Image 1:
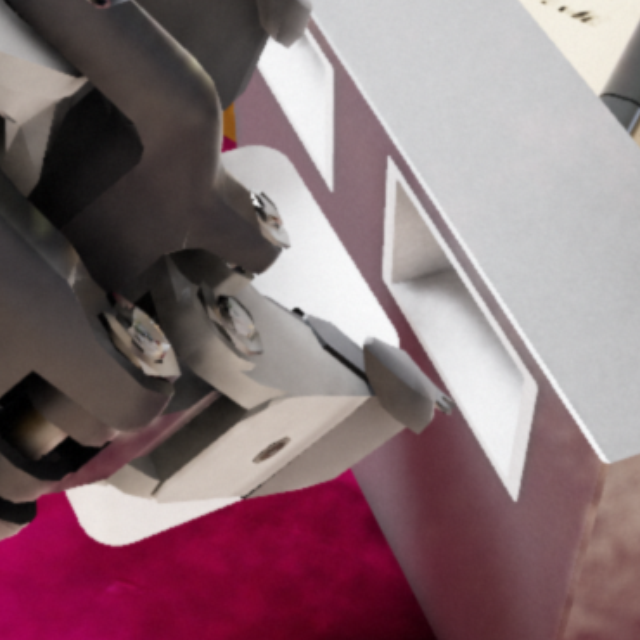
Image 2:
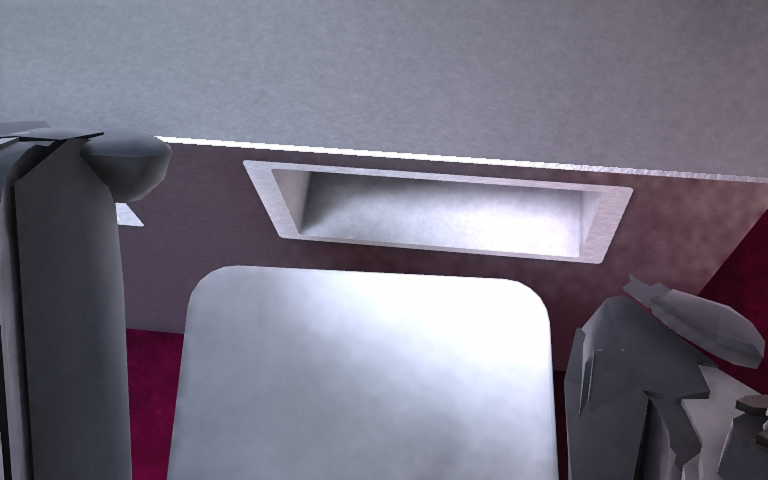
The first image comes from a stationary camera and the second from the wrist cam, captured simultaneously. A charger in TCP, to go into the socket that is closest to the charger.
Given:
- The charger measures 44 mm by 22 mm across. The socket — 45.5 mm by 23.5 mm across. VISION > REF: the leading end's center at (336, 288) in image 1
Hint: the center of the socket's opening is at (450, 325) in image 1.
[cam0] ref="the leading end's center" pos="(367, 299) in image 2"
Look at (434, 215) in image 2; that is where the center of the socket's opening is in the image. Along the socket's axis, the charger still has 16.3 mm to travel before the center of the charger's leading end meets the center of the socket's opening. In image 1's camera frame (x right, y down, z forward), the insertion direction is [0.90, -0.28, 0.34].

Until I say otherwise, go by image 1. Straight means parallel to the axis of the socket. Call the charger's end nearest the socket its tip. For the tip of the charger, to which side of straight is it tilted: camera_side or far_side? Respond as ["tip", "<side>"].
["tip", "far_side"]
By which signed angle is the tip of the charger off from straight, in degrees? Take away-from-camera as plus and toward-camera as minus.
+4°
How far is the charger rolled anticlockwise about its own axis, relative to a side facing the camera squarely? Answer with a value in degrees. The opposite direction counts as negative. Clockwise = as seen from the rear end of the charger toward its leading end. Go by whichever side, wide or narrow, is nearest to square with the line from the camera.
33
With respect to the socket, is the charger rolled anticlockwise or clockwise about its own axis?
Clockwise
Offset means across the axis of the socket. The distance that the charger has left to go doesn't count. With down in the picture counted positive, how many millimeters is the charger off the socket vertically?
-10 mm
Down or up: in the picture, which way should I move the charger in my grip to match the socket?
down
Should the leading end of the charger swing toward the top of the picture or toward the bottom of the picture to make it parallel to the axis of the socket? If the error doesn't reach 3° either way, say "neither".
Down
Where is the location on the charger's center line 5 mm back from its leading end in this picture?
(306, 298)
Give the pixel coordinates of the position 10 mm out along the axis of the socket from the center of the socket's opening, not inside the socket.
(391, 342)
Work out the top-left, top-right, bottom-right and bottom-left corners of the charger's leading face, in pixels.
(281, 143), (408, 347), (390, 430), (275, 237)
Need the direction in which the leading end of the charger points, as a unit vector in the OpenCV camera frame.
[0.85, -0.35, 0.39]
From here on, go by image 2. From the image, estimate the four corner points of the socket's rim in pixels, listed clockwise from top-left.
(270, 168), (603, 192), (579, 257), (299, 234)
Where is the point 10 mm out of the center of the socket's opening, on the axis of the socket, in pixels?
(428, 278)
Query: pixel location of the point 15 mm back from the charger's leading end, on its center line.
(363, 410)
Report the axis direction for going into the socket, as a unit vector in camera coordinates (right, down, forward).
[0.12, -0.92, 0.38]
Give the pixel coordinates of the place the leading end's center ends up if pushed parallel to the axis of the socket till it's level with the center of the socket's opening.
(382, 191)
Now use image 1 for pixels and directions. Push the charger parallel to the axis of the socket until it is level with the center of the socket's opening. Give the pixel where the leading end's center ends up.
(434, 262)
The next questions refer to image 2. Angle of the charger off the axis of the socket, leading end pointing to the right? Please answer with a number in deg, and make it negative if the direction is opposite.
-6
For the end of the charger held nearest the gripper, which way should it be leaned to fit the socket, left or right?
left
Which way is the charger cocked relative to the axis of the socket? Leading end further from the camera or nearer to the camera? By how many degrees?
1° further
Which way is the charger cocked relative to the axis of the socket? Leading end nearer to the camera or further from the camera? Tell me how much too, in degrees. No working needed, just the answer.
1° further
